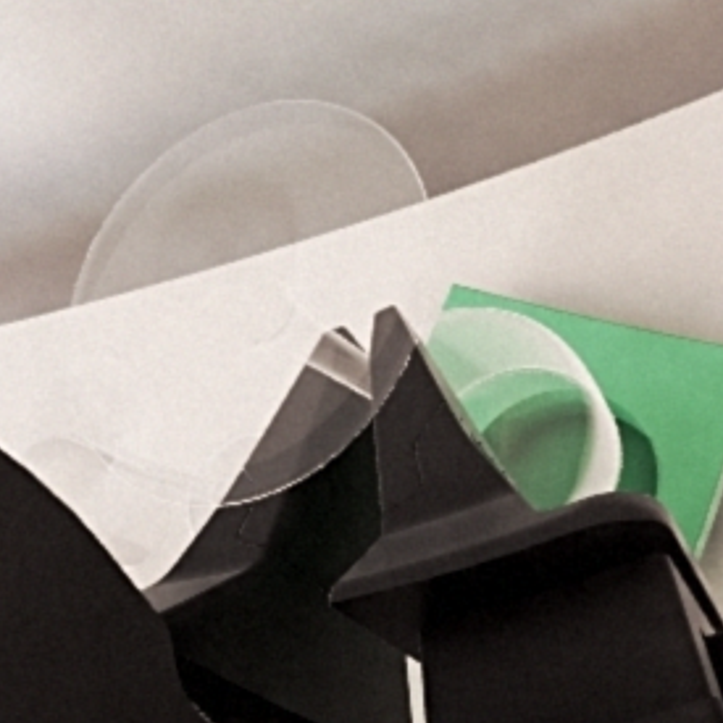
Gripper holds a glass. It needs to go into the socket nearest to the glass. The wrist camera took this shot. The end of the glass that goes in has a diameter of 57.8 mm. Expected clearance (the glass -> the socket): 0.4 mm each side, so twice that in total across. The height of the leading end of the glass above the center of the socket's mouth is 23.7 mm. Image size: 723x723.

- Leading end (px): [521, 462]
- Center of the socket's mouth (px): [557, 482]
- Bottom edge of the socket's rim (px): [565, 577]
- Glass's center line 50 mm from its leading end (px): [457, 427]
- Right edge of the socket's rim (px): [657, 464]
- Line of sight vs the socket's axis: 14.9°
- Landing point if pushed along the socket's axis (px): [542, 475]
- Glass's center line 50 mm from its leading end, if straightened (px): [460, 424]

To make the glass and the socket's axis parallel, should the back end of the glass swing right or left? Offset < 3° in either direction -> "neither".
neither

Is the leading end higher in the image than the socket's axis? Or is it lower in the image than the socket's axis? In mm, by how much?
Higher, 3.0 mm

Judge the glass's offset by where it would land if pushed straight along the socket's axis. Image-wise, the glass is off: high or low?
High

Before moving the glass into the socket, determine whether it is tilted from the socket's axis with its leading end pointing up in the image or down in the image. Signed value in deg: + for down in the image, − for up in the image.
-0.7

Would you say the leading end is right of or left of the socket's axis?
Left
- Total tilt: 1.0°
